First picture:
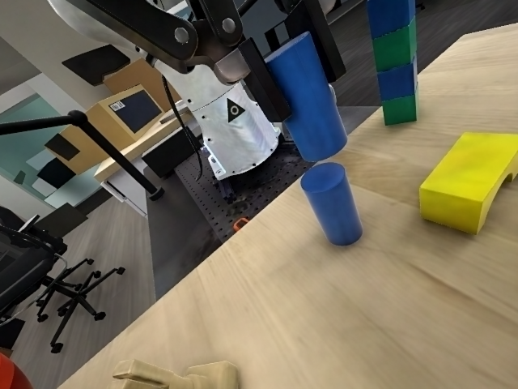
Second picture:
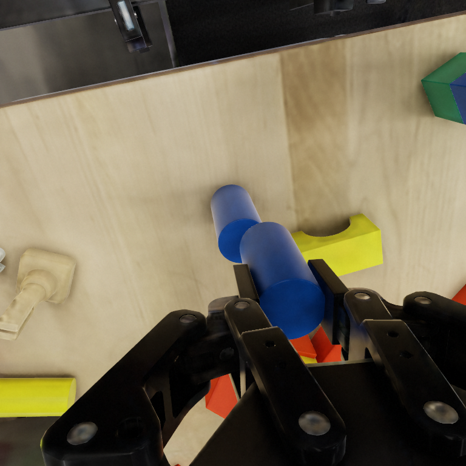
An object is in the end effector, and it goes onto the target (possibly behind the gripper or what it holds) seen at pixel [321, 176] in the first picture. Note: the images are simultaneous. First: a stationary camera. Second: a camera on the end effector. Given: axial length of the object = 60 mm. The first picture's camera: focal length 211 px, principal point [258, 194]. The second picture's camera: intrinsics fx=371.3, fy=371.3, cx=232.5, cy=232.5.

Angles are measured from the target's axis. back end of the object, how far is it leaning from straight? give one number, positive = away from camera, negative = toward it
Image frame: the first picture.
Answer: +2°
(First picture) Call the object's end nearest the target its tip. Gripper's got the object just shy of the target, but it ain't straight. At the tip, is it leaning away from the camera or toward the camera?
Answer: Toward
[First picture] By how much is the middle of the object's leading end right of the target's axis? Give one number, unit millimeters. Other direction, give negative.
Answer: +7.6
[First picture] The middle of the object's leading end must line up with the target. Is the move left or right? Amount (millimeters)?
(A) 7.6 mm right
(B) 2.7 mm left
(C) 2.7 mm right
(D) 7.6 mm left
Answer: D
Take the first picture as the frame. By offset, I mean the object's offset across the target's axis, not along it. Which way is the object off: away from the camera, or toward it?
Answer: away
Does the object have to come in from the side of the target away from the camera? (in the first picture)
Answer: Yes
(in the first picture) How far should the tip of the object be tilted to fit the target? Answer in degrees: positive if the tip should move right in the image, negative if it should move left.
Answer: -4°
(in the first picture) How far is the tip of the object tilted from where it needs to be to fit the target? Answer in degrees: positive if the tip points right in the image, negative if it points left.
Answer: +4°
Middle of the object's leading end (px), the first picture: [323, 147]
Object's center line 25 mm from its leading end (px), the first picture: [308, 112]
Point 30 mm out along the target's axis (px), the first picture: [306, 137]
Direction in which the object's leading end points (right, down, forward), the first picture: [0.51, 0.69, 0.51]
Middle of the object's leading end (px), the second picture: [266, 246]
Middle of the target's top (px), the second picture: [243, 242]
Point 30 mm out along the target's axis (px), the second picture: [252, 269]
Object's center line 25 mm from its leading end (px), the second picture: [274, 268]
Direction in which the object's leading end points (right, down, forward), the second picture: [-0.08, -0.40, 0.91]
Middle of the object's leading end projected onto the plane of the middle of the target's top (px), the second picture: [261, 234]
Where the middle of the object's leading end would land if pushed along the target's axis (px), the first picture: [330, 165]
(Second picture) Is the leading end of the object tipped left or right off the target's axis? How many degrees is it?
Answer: Right, 1°
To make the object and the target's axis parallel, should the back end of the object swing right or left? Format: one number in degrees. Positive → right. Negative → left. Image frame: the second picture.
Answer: +1
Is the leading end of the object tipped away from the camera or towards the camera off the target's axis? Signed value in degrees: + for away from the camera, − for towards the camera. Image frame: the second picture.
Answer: +4
